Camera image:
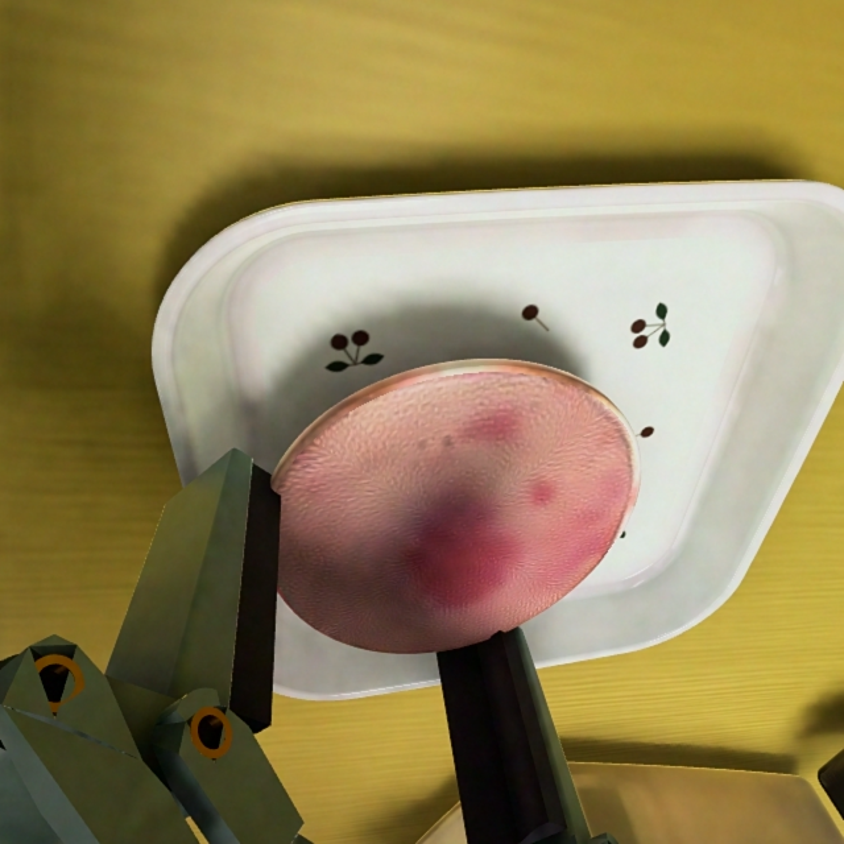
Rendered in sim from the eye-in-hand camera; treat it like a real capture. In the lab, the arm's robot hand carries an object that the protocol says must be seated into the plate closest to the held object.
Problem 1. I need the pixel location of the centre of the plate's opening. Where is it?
x=522, y=504

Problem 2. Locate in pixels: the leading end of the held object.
x=455, y=522

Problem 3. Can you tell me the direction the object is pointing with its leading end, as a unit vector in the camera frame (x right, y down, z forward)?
[-0.21, -0.58, 0.79]

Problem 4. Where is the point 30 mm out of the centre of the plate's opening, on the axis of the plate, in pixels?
x=567, y=605

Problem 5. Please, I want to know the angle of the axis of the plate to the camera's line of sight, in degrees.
49

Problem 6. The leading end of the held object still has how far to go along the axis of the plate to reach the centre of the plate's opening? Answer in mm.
7.1 mm

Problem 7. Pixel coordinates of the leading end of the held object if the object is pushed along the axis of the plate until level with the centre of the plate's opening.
x=448, y=500

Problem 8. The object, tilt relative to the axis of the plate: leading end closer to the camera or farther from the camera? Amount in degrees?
1 degree farther

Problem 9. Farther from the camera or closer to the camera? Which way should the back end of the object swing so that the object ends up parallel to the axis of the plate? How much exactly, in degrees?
1 degree farther

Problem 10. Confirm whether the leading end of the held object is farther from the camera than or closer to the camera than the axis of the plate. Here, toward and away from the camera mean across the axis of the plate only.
Closer

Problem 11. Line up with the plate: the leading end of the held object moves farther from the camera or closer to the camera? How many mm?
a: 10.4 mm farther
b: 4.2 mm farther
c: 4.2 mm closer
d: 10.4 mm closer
a

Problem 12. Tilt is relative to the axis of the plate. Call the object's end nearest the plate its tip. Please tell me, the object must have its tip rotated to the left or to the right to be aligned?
To the right.
